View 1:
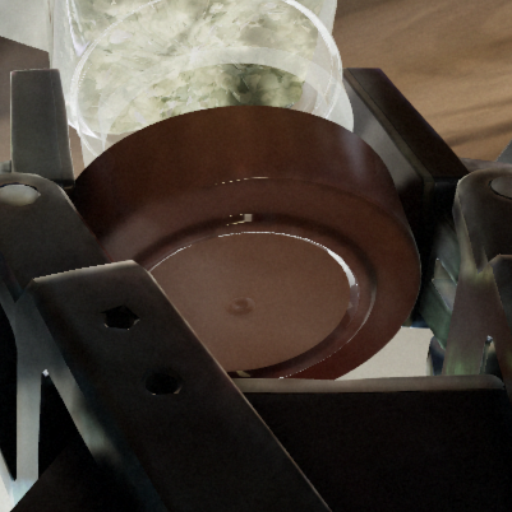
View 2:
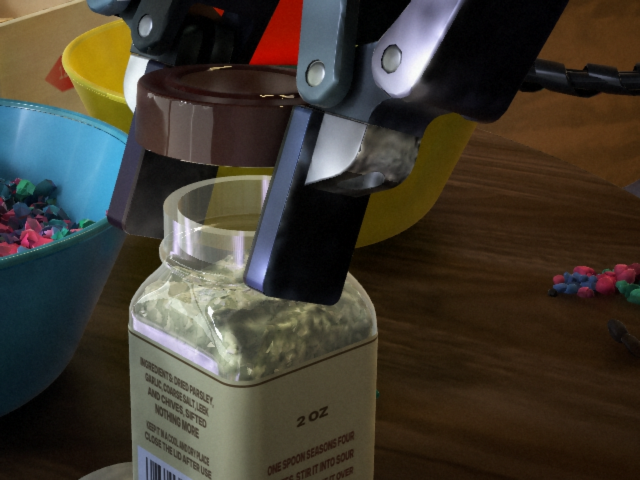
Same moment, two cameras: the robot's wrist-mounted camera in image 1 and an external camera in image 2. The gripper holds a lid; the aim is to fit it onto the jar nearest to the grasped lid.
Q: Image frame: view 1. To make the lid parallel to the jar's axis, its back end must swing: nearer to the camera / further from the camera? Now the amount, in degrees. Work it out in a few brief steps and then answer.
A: If it were straight, the lid would be seen about 54° from end-on
It's seen about 49° from end-on
Its back end leans 54 - 49 = 5° nearer to the camera, so its leading end points further from the camera
Answer: 5 degrees further
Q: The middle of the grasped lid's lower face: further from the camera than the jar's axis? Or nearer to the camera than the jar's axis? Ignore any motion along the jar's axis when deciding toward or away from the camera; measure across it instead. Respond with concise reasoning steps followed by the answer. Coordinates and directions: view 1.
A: View 1: leading end at x=224, y=231, jar at x=217, y=144
View 2: leading end at x=242, y=141, jar at x=252, y=204
Let g be the gap along the axis, d the offset away from view 1's camera, and s the offset to the right in view 1
s ≈ -1.8 mm
In view 1 it looks 11.2 mm out along the axis: 0.76 g + 0.65 d = 11.2
In view 2 it looks 13.1 mm out along the axis: 0.94 g - 0.28 d - 0.2 s = 13.1
Solving: g = 13.9 mm, d = 1.0 mm
Answer: Further
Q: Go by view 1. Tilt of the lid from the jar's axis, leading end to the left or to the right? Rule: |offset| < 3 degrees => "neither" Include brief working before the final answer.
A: Leading end at x=224, y=231
10 mm back along its center line: x=236, y=290
If it were straight, that would be at x=238, y=294
The difference has a component of 0.7 px to the left
At about 8.07 px/mm, that's 0.7 / 8.07 = 0.1 mm
Its back end leans asin(0.1 / 10) = 1° that way, so its leading end points to the right
Answer: neither
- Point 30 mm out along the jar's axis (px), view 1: x=261, y=329
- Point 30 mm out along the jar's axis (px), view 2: x=252, y=66
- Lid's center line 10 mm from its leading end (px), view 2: x=244, y=94
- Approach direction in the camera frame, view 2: [-0.01, 0.93, 0.36]
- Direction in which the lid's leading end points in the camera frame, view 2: [-0.05, 0.96, 0.29]
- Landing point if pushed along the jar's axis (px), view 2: x=242, y=204
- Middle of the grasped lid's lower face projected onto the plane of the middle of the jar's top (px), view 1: x=206, y=152
